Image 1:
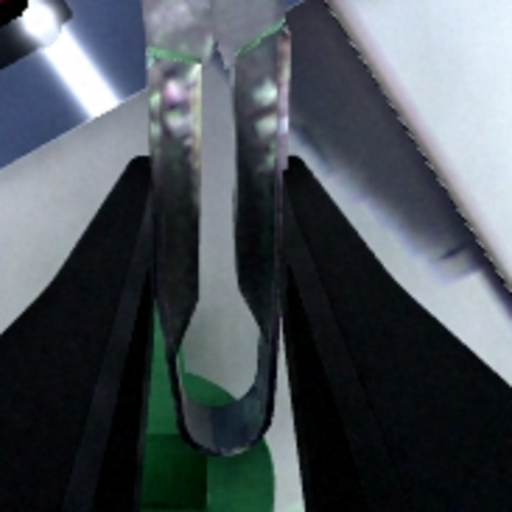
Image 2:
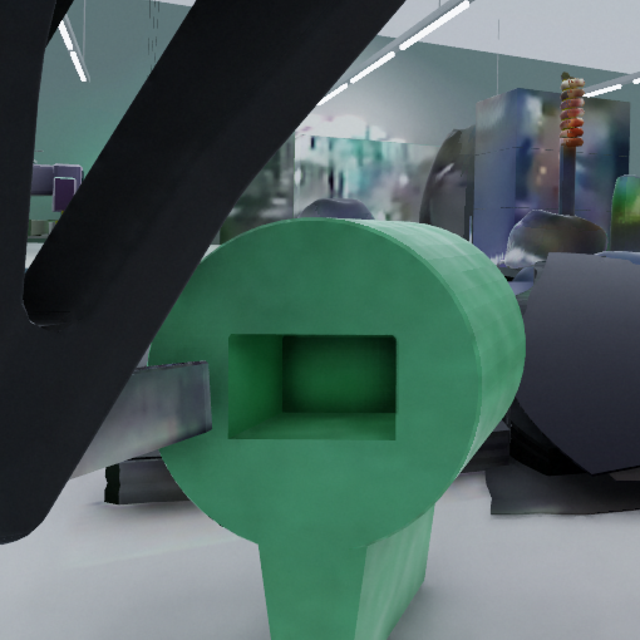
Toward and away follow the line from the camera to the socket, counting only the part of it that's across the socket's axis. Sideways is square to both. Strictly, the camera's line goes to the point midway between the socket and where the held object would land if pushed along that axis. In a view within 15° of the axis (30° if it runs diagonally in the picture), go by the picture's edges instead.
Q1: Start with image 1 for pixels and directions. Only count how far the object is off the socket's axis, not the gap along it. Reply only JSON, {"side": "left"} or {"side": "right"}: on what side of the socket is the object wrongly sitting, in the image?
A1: {"side": "right"}
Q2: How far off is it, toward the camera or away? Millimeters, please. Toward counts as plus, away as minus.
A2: +0.7 mm
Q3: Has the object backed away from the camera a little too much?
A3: No
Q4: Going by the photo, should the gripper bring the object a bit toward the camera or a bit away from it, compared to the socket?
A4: A bit away from the camera, 0.7 mm.
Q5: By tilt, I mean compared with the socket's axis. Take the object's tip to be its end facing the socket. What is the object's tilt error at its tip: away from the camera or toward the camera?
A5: The tip is off by 5° away from the camera.
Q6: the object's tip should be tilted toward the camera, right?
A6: yes
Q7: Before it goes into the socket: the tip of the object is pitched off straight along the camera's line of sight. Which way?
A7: Away from the lens
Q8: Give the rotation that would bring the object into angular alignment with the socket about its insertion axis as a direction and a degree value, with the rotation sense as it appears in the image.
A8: clockwise 6 deg
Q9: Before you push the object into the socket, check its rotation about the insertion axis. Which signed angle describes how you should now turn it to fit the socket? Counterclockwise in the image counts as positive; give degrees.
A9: -6°
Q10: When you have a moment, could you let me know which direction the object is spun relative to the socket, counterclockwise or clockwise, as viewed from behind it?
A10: Counterclockwise
